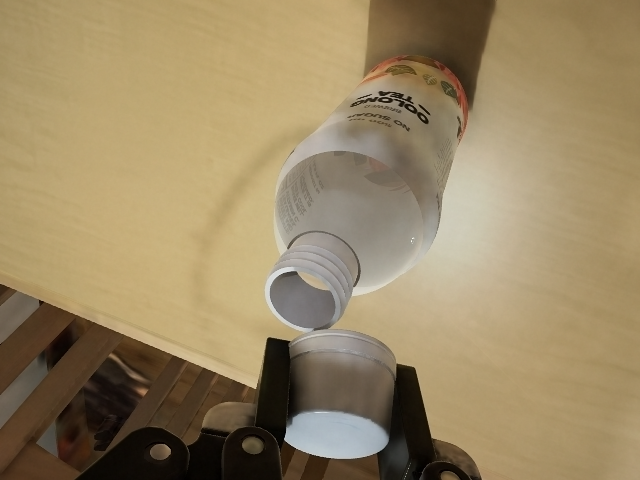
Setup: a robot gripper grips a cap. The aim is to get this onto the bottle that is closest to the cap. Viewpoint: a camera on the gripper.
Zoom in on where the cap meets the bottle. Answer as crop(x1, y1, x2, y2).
crop(210, 160, 530, 480)
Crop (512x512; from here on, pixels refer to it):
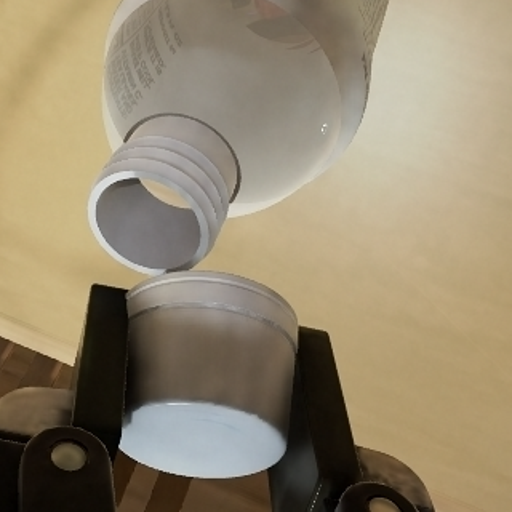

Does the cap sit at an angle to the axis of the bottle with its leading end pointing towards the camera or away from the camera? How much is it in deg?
11° towards

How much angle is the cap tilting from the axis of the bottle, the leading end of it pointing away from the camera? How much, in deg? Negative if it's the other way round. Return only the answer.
-11

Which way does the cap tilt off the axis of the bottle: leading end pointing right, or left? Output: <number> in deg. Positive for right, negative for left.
-16

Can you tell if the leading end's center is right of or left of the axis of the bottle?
Right

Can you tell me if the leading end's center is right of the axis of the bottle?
Yes

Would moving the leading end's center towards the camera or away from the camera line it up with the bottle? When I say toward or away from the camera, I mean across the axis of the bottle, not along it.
Towards

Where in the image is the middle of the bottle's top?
[147, 225]

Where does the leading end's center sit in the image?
[207, 320]

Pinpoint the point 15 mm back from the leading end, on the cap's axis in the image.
[201, 397]

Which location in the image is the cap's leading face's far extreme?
[179, 359]

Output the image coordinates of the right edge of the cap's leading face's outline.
[292, 339]

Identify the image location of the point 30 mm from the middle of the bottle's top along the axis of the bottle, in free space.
[86, 330]

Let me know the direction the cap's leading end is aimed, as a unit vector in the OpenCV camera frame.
[0.10, -0.72, 0.68]

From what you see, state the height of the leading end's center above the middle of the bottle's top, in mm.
13

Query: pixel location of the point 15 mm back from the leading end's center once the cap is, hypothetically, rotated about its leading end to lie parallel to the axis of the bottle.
[182, 380]

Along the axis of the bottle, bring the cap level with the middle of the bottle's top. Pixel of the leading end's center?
[225, 276]

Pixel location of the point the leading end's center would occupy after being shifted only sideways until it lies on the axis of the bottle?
[123, 266]

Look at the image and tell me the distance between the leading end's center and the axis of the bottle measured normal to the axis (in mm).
18
